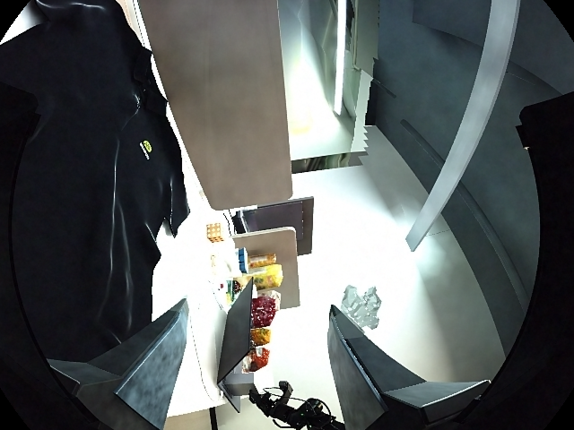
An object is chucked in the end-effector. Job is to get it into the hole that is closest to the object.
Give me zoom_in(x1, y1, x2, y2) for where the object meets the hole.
zoom_in(210, 330, 310, 430)
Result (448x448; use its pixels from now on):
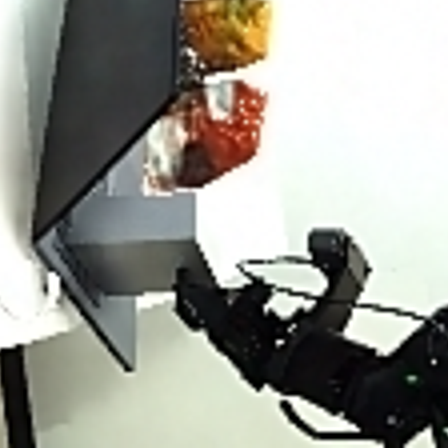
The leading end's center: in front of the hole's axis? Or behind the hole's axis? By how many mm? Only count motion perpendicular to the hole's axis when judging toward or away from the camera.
Can't tell exactly from this view: somewhere between 12.0 mm in front and 16.0 mm behind. A closer look or another angle would help.
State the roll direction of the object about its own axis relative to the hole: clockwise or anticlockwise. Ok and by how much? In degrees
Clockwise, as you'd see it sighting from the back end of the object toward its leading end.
Hard to tell from this view: probably between 2 degrees anticlockwise and 39 degrees anticlockwise. I'd look again from closer, or from another side.
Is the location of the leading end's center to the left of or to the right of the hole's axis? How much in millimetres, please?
Unclear from this view: somewhere between 2.0 mm right and 15.0 mm right. A closer look or another angle would help.
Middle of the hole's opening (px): (182, 267)
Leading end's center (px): (191, 277)
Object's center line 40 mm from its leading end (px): (187, 321)
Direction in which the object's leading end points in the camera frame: [-0.03, -0.33, 0.95]
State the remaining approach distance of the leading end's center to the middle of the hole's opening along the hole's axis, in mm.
Unclear at this size: probably 0 to 70 mm. A closer look would settle it.
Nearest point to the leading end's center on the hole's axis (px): (182, 271)
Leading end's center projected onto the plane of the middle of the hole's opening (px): (191, 273)
